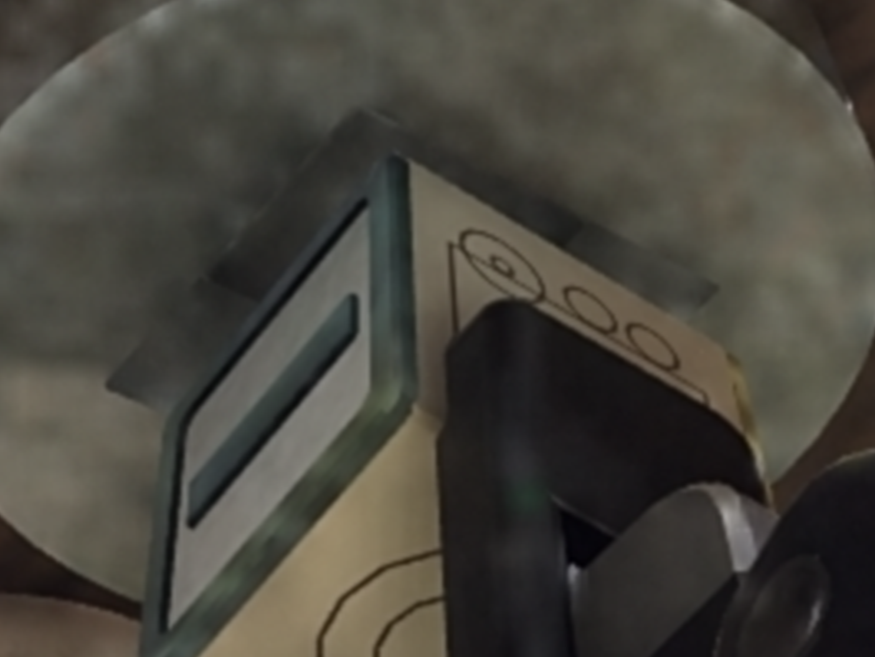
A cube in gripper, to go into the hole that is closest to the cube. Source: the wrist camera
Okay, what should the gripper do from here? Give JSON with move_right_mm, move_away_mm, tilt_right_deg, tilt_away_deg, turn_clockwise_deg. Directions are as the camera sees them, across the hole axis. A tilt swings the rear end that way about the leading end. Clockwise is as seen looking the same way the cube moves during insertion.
{"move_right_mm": -2.0, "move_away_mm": -0.1, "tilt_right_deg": 4, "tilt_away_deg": 11, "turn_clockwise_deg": 1}
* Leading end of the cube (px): (448, 387)
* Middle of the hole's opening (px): (412, 337)
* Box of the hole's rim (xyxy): [100, 102, 723, 535]
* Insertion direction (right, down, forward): [-0.10, -0.63, 0.77]
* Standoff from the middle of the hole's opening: 6 mm
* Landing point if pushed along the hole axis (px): (438, 333)
